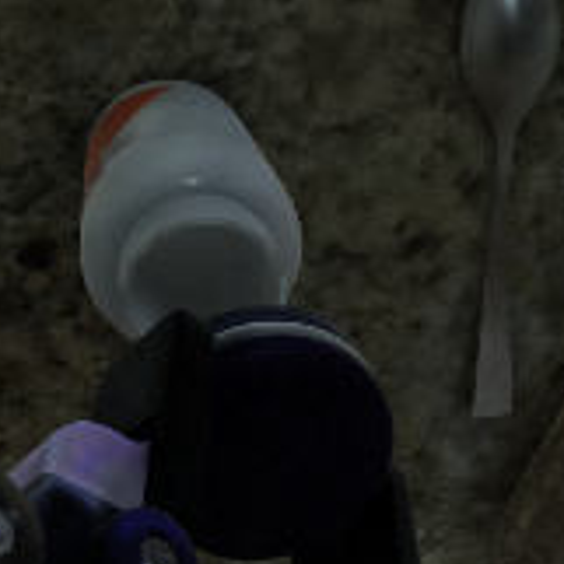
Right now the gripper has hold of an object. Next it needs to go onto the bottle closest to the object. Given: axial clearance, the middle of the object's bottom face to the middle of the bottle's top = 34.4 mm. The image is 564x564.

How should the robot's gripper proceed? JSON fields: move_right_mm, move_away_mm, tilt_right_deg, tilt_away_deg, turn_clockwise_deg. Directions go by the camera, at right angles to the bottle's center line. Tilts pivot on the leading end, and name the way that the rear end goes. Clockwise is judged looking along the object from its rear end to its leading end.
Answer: {"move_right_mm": -3.3, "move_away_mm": -6.4, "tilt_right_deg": 0, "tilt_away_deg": 0, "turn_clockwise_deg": 0}
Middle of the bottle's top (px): [205, 296]
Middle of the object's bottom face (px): [256, 410]
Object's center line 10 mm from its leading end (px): [267, 446]
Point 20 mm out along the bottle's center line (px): [217, 343]
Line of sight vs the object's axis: 35 degrees
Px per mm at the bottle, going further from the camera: 4.4
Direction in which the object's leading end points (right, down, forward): [-0.20, -0.38, 0.91]
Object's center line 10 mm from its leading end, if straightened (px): [267, 446]
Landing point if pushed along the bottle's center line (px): [228, 318]
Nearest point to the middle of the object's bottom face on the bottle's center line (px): [229, 385]
